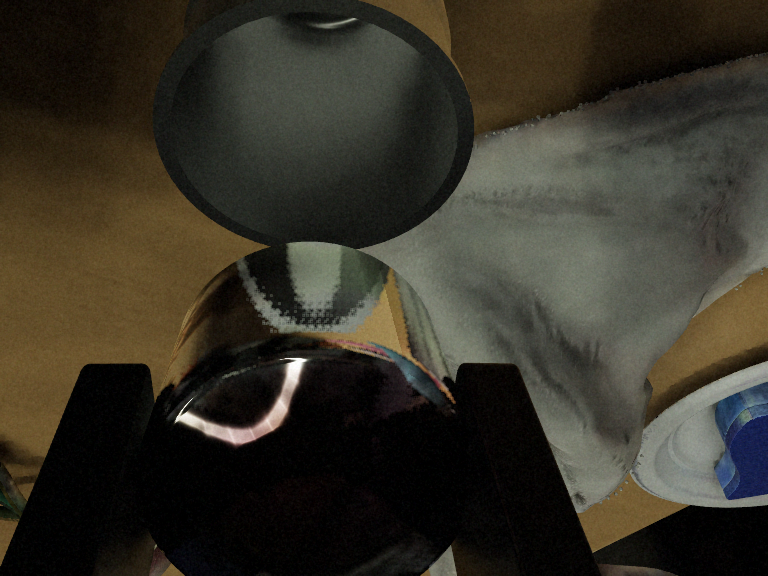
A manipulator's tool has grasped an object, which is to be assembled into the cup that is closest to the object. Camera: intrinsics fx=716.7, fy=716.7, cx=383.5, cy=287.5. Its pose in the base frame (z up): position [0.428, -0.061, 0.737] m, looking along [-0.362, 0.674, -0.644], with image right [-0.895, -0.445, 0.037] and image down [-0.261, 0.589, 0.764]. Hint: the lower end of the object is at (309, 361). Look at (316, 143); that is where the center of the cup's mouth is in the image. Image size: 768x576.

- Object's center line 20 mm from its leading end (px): (309, 441)
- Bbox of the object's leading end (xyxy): [177, 240, 436, 466]
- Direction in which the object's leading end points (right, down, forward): [-0.09, -0.39, 0.92]
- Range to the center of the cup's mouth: 13.4 cm
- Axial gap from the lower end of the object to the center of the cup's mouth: 45.2 mm
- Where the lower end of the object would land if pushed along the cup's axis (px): (316, 160)
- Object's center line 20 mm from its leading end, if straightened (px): (304, 490)
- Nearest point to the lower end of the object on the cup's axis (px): (308, 345)
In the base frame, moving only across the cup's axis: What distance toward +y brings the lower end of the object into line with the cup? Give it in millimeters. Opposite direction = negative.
-3.7
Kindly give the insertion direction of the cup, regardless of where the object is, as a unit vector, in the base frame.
[0.00, 0.00, -1.00]
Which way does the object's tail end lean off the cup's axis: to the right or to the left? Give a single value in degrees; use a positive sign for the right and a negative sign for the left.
1
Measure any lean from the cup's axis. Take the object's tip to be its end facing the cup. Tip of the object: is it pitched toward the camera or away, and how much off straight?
Away, 27°
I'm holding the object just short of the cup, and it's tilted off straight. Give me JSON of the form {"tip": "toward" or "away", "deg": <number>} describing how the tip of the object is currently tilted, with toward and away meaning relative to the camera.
{"tip": "away", "deg": 27}
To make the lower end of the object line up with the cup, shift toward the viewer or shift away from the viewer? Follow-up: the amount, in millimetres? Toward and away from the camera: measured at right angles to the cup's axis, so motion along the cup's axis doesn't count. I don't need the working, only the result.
4.0 mm toward
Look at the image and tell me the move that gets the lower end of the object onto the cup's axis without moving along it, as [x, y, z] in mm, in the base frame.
[1.6, -3.7, 0.0]
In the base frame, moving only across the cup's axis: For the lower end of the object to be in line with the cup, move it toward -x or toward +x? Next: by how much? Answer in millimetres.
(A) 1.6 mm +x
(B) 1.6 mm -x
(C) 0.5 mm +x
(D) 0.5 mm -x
A
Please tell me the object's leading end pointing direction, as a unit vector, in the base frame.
[-0.15, 0.43, -0.89]
